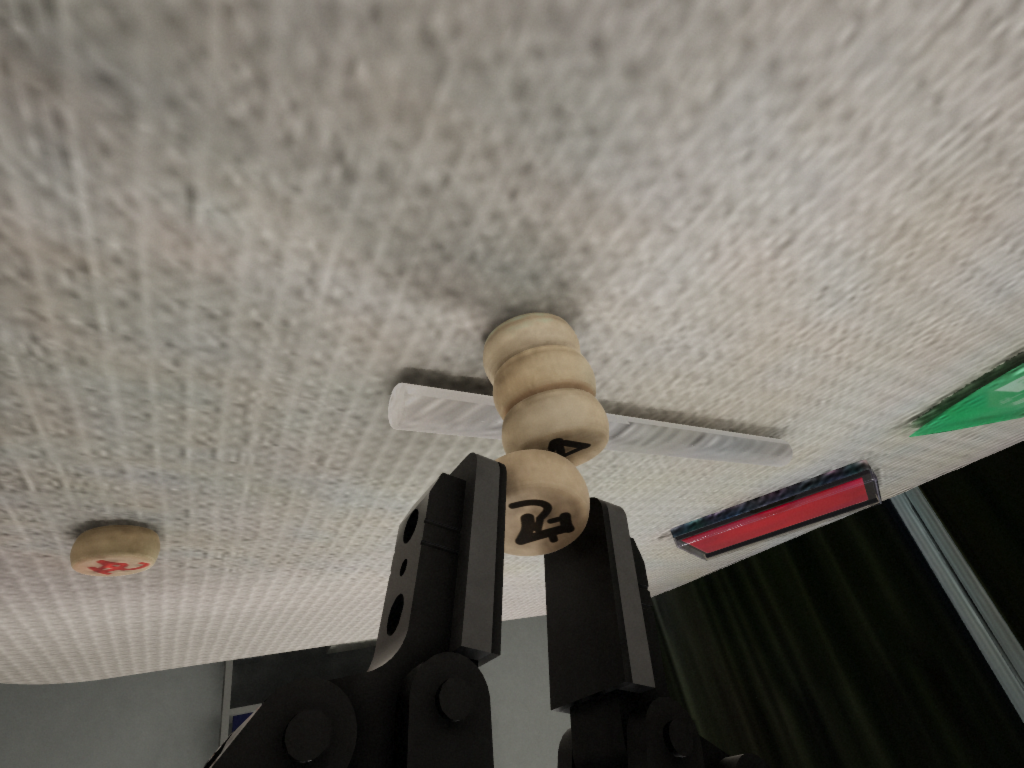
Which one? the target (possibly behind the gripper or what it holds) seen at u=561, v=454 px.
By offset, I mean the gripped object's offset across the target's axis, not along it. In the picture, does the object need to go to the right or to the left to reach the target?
It needs to go to the right.
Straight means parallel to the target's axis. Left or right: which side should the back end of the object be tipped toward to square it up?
Right
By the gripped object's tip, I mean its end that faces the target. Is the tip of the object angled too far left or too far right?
Too far right
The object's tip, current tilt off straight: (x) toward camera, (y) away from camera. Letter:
y
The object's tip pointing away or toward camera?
away
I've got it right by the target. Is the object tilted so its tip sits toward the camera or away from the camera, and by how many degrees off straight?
Tip away from the camera, 22°
